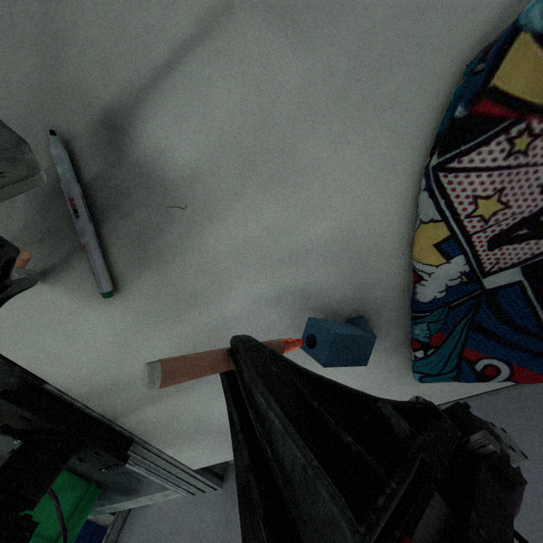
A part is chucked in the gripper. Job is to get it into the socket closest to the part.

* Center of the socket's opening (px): [311, 341]
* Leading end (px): [304, 341]
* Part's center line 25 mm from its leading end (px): [281, 346]
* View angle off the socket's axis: 43°
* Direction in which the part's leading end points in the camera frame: [0.74, 0.10, 0.66]
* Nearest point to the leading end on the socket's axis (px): [303, 340]
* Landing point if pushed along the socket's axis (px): [311, 341]
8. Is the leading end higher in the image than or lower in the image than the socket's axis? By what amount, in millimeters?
0.3 mm lower
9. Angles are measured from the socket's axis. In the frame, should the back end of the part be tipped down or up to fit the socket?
up
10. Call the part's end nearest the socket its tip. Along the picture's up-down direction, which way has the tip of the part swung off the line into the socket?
Upward
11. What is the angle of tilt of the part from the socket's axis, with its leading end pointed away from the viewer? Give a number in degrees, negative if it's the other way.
6
